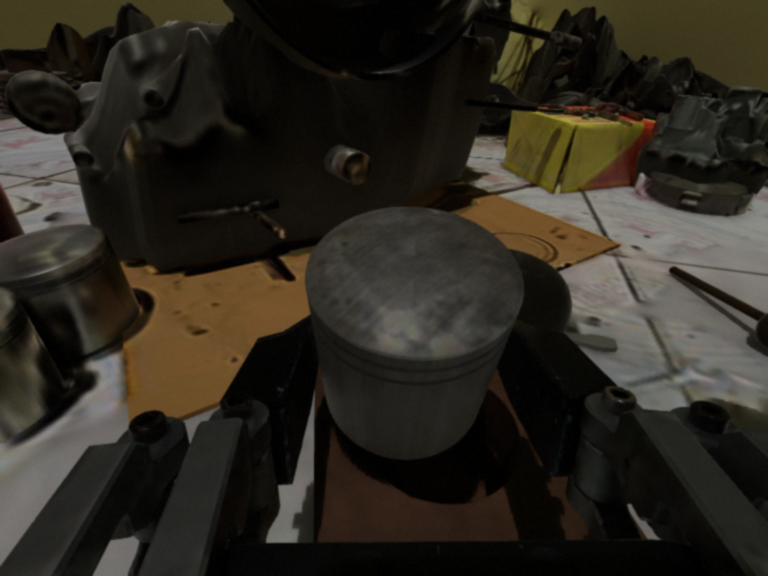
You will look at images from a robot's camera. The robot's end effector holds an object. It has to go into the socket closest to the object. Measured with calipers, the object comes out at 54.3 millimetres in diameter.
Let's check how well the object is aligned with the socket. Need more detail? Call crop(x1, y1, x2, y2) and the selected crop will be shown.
crop(100, 126, 550, 576)
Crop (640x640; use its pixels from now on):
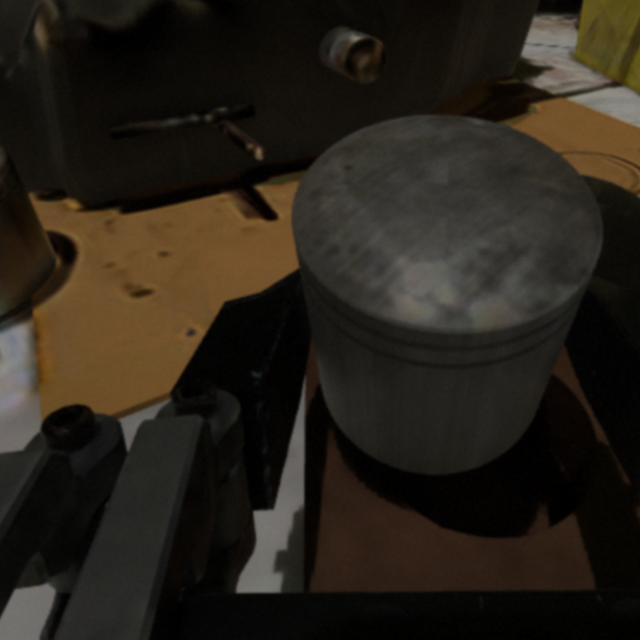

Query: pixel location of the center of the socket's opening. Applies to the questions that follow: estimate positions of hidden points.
x=481, y=424

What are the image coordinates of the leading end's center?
x=430, y=361

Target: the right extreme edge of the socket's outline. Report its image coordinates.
x=598, y=443

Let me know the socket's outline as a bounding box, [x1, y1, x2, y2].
[367, 344, 597, 537]

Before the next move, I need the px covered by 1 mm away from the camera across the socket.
3.3

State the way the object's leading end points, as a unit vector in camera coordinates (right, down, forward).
[-0.02, 0.69, 0.72]

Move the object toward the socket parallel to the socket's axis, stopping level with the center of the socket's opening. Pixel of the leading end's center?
x=428, y=396

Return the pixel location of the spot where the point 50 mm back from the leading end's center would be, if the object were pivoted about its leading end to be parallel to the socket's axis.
x=445, y=179

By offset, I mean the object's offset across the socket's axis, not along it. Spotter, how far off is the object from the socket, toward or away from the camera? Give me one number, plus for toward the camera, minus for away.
-6 mm

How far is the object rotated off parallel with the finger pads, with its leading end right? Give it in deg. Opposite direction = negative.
0

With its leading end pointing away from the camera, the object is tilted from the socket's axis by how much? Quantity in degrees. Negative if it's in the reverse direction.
+14

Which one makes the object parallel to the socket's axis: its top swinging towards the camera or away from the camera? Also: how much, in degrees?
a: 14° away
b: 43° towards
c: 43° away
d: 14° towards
a

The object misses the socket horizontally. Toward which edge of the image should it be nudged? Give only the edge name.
right

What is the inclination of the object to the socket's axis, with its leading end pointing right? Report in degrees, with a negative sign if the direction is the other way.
-1
